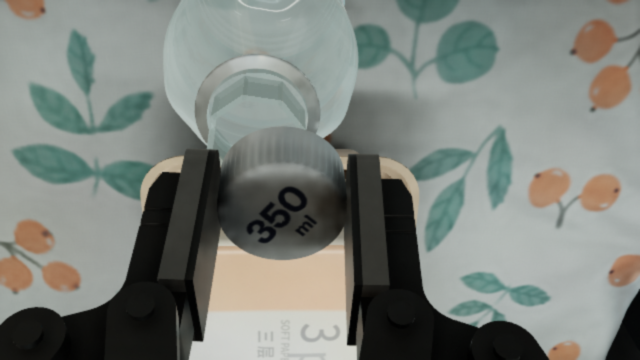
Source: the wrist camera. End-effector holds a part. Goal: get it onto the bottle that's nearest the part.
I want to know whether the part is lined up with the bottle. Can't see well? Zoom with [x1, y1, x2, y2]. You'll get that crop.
[180, 30, 440, 290]
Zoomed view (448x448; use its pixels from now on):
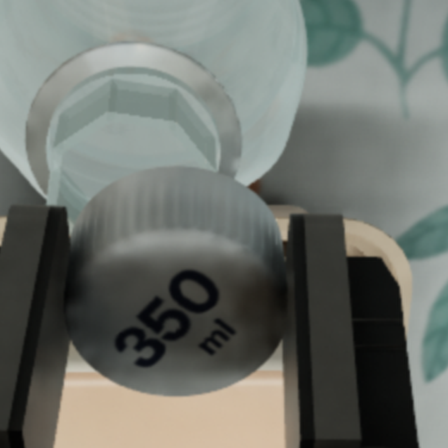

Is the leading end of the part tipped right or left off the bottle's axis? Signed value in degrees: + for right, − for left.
-1

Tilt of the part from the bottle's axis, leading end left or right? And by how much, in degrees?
Left, 1°

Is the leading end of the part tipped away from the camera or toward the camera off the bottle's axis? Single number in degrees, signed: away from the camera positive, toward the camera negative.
-8

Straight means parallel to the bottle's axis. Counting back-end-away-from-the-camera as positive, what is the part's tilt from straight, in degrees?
8 degrees

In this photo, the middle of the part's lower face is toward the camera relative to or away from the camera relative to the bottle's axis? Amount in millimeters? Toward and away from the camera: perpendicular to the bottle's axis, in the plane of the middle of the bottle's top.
Away, 6.6 mm

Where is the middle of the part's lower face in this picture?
(176, 252)

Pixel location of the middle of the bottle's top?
(130, 190)

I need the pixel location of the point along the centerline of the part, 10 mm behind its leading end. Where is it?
(176, 299)

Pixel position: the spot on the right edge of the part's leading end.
(282, 255)

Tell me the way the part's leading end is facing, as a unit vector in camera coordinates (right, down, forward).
[-0.04, -0.63, 0.77]

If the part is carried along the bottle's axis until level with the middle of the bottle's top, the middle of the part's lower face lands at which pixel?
(176, 232)
